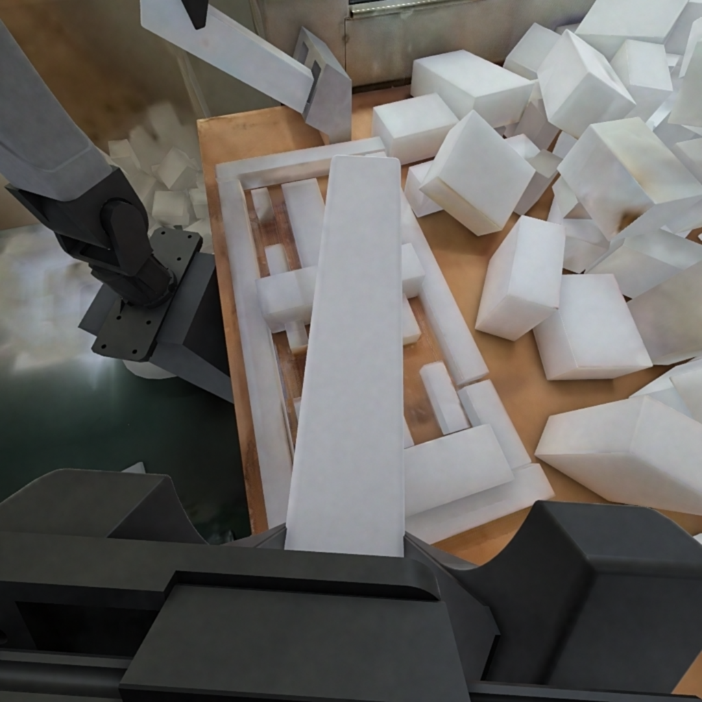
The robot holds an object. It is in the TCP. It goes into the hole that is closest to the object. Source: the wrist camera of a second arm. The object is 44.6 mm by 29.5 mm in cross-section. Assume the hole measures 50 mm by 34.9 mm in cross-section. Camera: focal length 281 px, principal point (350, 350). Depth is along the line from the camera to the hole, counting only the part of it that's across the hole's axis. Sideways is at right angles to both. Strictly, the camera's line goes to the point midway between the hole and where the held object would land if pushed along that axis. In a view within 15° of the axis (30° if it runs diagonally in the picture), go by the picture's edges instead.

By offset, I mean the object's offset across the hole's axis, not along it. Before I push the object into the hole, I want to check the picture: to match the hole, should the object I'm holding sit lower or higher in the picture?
higher
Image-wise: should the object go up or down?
Up
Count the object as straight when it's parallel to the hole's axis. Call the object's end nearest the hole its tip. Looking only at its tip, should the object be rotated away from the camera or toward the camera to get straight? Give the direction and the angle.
Away from the camera, 5°
